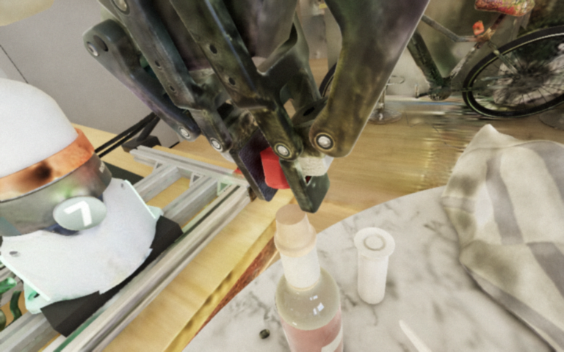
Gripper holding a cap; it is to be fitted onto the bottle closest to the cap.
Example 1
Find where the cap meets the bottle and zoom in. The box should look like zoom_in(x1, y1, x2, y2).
zoom_in(230, 110, 350, 230)
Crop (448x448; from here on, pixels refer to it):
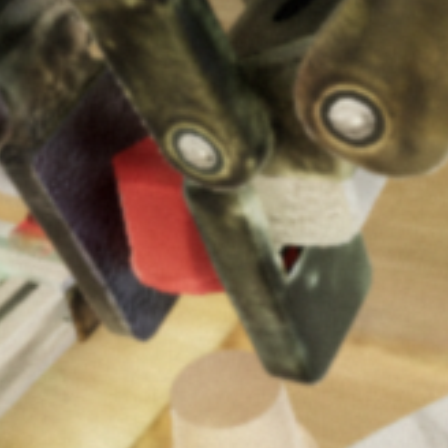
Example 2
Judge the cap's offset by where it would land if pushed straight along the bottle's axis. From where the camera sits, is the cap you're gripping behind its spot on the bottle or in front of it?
In front
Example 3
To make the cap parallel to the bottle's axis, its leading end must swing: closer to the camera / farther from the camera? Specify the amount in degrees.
9° farther
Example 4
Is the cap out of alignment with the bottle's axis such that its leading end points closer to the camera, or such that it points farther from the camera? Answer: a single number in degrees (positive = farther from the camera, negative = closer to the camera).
-9
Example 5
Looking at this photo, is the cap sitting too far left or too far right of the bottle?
It's sitting too far right.
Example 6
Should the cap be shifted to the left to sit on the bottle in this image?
Yes
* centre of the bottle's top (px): [225, 386]
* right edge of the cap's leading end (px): [303, 237]
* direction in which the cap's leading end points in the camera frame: [0.15, 0.89, 0.43]
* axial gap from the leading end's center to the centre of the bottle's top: 26.3 mm
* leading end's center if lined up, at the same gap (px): [197, 250]
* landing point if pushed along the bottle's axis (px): [243, 389]
